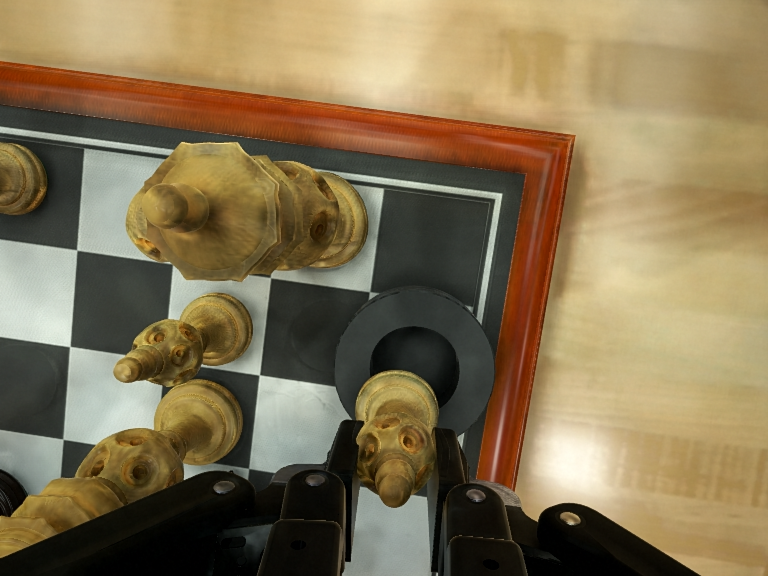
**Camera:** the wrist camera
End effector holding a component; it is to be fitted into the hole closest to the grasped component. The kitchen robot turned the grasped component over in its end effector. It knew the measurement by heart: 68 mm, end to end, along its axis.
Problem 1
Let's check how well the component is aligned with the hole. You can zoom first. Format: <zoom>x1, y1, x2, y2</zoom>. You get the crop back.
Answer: <zoom>220, 220, 550, 550</zoom>
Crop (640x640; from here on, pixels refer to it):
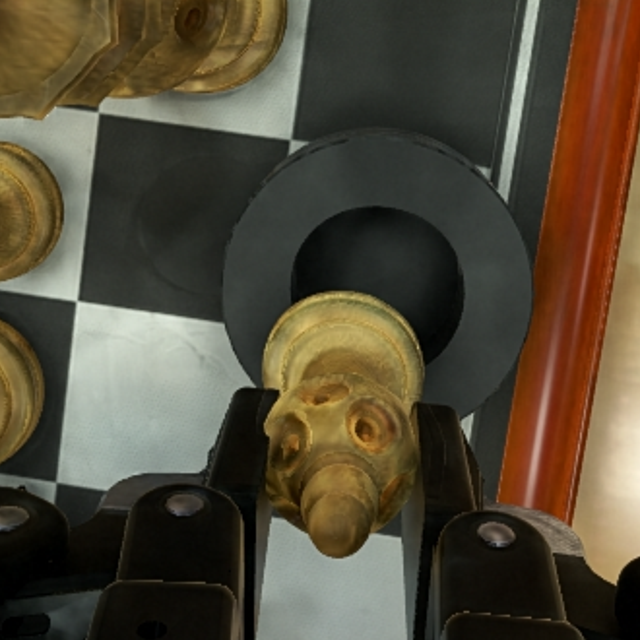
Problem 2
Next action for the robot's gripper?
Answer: Swing the component's tail end 2.7° away from the camera, pivoting on its leading end. Move the component 5.5 mm right and 11.8 mm towards the camera. Then push it straight in.
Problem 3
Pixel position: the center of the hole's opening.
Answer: (375, 293)
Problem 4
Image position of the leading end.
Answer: (342, 367)
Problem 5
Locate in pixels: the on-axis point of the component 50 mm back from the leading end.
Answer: (339, 475)
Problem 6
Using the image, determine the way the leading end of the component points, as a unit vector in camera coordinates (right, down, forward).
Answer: [0.03, -0.05, 1.00]
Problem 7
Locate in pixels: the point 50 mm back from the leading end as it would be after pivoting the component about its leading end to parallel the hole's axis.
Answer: (331, 493)
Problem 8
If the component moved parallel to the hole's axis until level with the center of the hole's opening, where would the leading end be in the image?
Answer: (343, 353)
